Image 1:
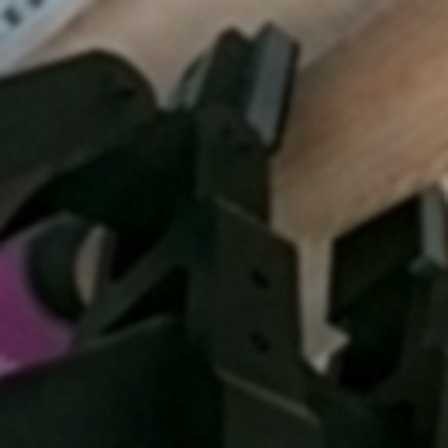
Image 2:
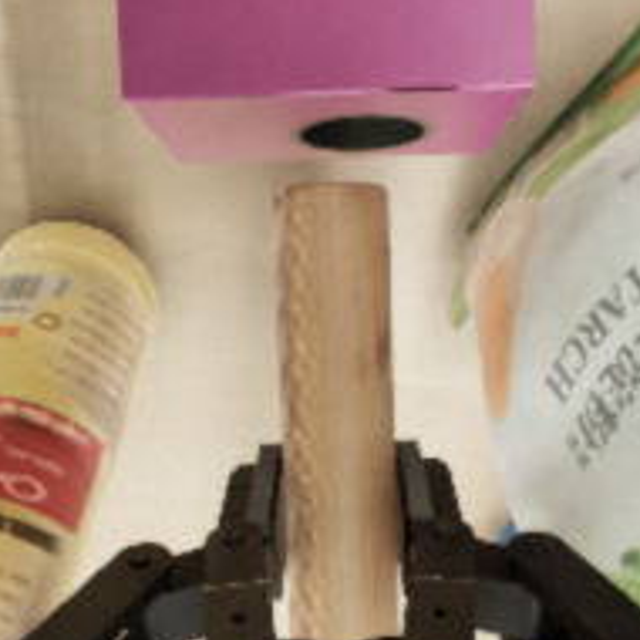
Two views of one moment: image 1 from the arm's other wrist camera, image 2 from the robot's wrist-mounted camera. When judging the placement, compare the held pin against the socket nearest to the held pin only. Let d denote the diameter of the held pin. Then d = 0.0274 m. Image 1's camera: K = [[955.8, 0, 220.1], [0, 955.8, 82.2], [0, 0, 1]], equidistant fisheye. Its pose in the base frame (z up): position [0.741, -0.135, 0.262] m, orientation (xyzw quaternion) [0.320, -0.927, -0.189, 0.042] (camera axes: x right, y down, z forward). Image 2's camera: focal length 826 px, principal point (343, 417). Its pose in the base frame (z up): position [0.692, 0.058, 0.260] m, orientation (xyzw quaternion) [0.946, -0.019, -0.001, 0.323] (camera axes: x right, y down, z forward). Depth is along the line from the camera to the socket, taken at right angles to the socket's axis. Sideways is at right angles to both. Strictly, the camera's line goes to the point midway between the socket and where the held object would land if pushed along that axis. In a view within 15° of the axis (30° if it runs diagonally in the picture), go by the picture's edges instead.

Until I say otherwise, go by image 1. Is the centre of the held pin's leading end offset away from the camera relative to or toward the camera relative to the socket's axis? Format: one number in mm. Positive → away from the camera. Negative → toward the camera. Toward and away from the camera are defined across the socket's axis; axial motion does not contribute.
3.0
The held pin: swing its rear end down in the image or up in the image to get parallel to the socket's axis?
Down
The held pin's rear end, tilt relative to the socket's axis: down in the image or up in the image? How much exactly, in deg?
Up, 2°
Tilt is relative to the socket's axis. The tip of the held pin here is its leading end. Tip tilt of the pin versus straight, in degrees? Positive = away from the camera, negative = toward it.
-4°
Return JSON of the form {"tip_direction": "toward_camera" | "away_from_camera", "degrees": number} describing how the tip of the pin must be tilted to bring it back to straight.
{"tip_direction": "away_from_camera", "degrees": 4}
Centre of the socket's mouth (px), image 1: (83, 269)
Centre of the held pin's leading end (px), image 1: (128, 278)
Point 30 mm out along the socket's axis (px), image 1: (132, 238)
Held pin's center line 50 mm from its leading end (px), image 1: (240, 206)
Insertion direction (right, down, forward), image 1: [-0.48, 0.39, 0.78]
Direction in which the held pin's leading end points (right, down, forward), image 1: [-0.51, 0.44, 0.74]
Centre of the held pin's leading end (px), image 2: (329, 189)
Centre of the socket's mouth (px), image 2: (361, 134)
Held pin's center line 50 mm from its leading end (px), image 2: (337, 402)
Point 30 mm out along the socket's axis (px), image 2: (366, 264)
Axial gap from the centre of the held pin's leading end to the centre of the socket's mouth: 12.4 mm
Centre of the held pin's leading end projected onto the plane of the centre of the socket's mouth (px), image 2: (327, 134)
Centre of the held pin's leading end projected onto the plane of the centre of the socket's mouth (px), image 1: (107, 289)
